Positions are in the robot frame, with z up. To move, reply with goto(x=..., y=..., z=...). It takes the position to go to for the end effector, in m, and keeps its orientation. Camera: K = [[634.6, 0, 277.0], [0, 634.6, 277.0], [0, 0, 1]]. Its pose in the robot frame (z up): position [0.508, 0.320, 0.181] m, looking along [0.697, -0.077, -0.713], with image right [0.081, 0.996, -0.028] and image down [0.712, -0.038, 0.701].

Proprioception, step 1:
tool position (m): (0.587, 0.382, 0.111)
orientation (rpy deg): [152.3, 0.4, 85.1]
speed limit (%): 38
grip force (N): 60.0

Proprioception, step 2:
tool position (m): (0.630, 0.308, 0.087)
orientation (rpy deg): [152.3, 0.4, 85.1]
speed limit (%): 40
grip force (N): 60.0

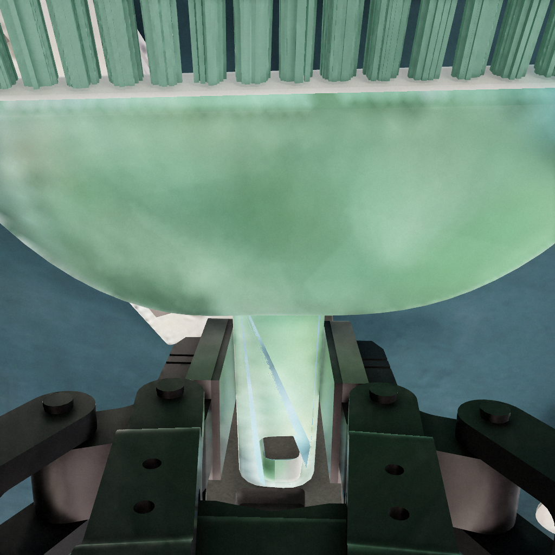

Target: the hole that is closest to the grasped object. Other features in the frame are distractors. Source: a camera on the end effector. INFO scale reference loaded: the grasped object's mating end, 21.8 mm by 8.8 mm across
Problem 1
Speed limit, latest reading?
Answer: 40%
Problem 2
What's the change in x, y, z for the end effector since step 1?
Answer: (0.043, -0.074, -0.024)
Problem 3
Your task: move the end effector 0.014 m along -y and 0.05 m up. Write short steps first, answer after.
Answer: Now at (0.630, 0.308, 0.087)
Move by (0.000, -0.014, 0.050)
x: 0.630 + 0.000 = 0.630
y: 0.308 - 0.014 = 0.294
z: 0.087 + 0.050 = 0.137
=> goto(x=0.630, y=0.294, z=0.137)
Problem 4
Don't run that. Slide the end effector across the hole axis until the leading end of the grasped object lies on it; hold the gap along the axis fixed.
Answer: goto(x=0.630, y=0.305, z=0.085)
